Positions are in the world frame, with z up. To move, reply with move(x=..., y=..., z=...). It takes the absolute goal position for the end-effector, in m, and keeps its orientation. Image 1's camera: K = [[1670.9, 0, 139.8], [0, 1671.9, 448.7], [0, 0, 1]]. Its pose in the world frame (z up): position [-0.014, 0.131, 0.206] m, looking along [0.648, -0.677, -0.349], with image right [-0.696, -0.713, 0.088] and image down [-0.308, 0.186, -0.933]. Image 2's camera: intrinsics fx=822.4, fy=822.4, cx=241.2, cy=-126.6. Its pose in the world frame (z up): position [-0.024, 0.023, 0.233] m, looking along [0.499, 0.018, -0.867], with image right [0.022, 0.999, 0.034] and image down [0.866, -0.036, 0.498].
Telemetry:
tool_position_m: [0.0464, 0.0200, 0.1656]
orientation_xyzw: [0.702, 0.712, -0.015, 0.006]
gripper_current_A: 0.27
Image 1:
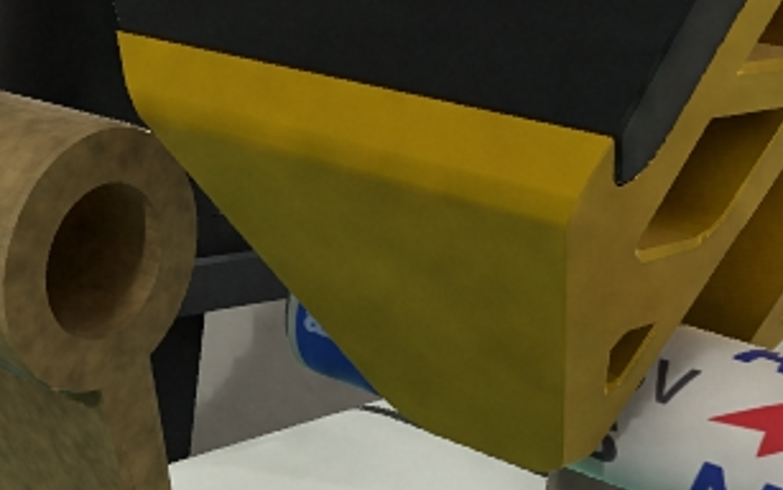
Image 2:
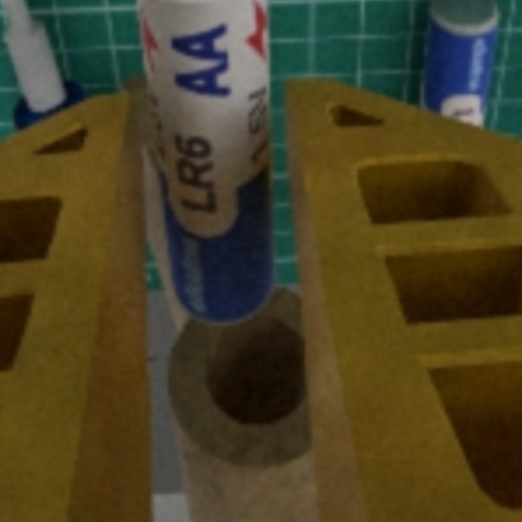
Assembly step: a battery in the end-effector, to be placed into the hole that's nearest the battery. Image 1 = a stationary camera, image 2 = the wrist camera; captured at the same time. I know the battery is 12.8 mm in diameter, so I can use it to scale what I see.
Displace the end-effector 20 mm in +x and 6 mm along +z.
move(x=0.0664, y=0.0200, z=0.1716)

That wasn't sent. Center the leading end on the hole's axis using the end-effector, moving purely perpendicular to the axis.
move(x=0.0463, y=0.0235, z=0.1634)
